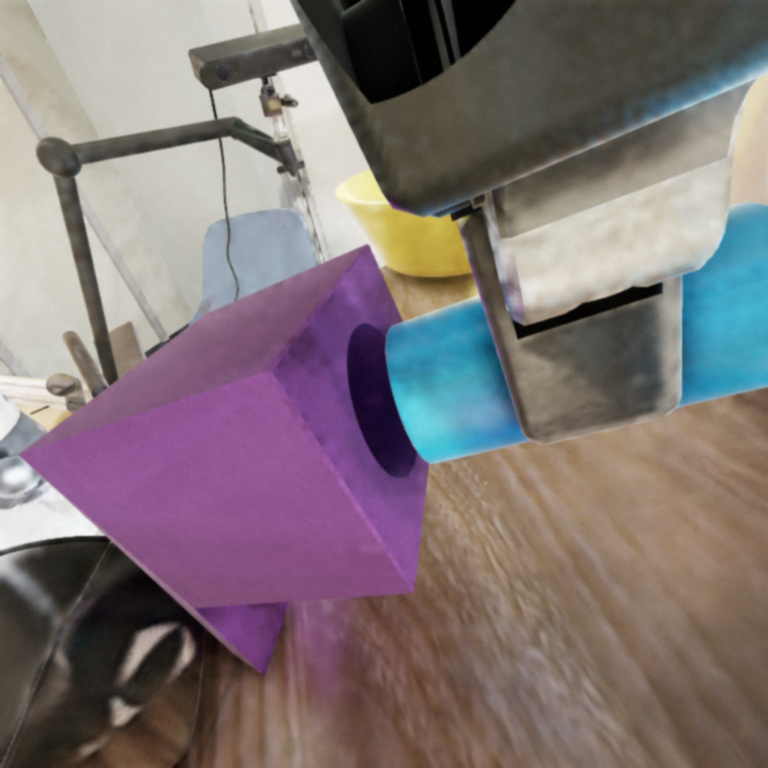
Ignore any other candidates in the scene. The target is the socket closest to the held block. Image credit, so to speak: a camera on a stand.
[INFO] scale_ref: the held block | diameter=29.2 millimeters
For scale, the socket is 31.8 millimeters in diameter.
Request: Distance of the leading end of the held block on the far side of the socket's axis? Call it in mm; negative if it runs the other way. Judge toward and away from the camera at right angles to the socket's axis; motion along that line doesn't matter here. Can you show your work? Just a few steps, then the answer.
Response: Leading end at [413, 394], socket at [387, 398]
Gap along the axis ≈ 4.5 mm
Pushed straight in, it lands at [393, 399]
Its miss has a component of 5.6 px further from the camera
Scale that way ≈ 1.73 px/mm
Offset = 5.6 / 1.73 = 3.2 mm
Answer: 3.2
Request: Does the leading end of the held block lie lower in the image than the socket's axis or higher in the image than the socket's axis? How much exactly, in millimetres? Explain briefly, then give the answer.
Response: Leading end at [413, 394], socket at [387, 398]
Gap along the axis ≈ 4.5 mm
Pushed straight in, it lands at [393, 399]
Its miss has a component of 1.9 px toward the bottom of the picture
Scale that way ≈ 4.85 px/mm
Offset = 1.9 / 4.85 = 0.4 mm
Answer: 0.4 mm lower
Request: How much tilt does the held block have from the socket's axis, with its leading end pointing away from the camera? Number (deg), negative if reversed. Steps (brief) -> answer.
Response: Leading end at [413, 394]
50 mm back along its center line: [691, 313]
If it were straight, that would be at [701, 317]
The difference has a component of 7.3 px further from the camera
At about 2.35 px/mm, that's 7.3 / 2.35 = 3.1 mm
Its back end leans asin(3.1 / 50) = 4° that way, so its leading end points nearer to the camera
Answer: -4
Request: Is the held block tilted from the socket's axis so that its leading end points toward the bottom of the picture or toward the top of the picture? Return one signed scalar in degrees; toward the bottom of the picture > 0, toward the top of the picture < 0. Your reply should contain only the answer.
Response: 1
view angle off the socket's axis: 69 degrees
